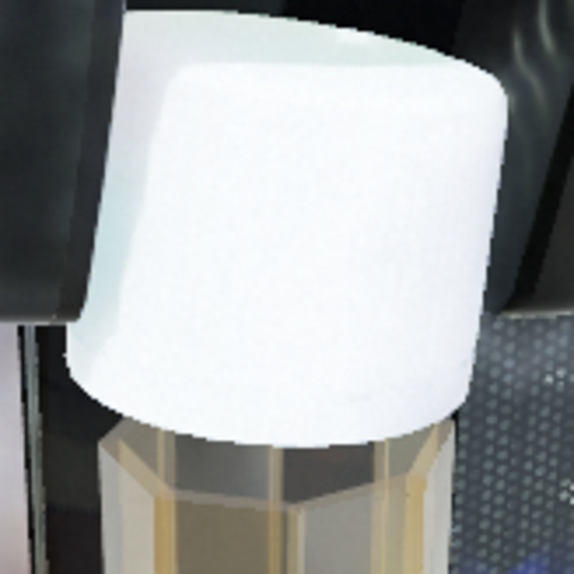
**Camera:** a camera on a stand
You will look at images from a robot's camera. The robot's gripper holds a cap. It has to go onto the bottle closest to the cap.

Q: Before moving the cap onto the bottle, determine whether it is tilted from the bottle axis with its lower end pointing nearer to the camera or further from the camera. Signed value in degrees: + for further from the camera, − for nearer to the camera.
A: -1
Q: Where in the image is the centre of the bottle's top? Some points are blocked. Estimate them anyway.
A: [284, 431]
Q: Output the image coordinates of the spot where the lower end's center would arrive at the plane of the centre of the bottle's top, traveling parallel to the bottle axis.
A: [277, 409]
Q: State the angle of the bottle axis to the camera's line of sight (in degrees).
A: 64
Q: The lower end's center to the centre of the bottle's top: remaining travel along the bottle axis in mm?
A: 4 mm
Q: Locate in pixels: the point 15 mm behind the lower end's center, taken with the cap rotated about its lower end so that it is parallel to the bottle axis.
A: [277, 178]
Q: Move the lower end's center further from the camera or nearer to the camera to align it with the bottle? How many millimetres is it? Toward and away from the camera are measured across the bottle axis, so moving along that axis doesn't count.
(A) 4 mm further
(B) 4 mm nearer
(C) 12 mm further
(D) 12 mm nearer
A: B
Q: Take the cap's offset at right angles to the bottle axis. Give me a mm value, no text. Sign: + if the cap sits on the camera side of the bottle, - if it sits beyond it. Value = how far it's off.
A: -4
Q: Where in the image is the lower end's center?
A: [277, 363]
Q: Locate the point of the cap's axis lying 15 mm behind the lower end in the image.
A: [298, 178]
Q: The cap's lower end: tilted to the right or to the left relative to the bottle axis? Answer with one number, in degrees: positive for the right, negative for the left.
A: -6
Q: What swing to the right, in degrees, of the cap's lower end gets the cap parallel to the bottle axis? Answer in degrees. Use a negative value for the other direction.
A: 6
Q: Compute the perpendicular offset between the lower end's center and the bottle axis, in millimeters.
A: 4
